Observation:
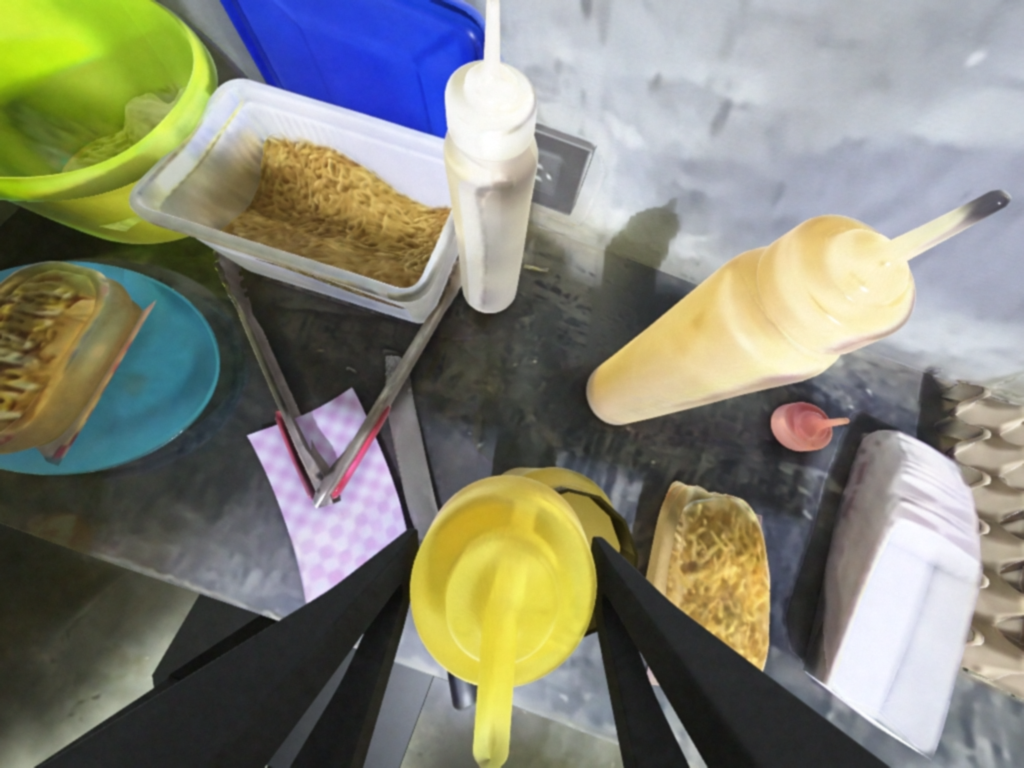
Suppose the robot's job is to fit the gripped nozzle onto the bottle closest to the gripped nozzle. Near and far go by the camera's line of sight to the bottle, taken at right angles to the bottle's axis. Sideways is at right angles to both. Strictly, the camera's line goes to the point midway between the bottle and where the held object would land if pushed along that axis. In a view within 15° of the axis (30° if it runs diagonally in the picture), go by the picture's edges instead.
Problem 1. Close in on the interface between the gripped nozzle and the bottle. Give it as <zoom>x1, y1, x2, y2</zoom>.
<zoom>300, 358, 710, 768</zoom>
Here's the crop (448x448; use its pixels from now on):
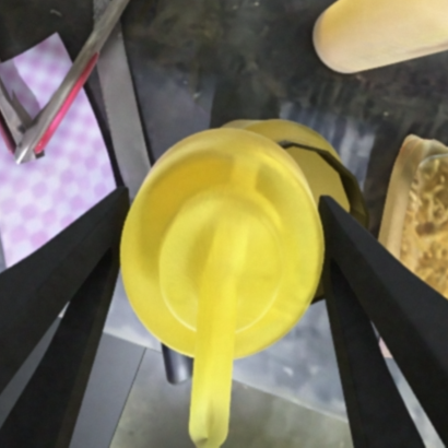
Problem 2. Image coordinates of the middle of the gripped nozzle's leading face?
(223, 219)
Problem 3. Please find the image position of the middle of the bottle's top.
(299, 220)
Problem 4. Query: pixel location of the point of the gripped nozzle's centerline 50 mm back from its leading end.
(211, 407)
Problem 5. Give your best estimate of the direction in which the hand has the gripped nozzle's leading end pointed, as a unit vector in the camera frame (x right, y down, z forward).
[0.02, 0.00, 1.00]
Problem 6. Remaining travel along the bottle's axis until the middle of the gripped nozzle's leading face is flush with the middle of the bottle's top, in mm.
12.9 mm
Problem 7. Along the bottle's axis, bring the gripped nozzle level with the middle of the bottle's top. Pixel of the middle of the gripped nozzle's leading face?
(221, 208)
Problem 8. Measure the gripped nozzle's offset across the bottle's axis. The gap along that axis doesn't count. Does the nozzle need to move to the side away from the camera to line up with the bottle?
Yes
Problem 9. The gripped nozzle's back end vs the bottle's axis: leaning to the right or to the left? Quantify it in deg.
Left, 12°
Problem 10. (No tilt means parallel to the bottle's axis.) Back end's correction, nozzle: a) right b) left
a
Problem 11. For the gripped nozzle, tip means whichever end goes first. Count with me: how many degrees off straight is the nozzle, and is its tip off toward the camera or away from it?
10 degrees, toward the camera.
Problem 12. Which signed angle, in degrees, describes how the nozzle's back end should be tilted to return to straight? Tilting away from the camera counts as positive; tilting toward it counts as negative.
-10°
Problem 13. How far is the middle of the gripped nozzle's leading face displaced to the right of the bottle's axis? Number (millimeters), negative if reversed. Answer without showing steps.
-20.4
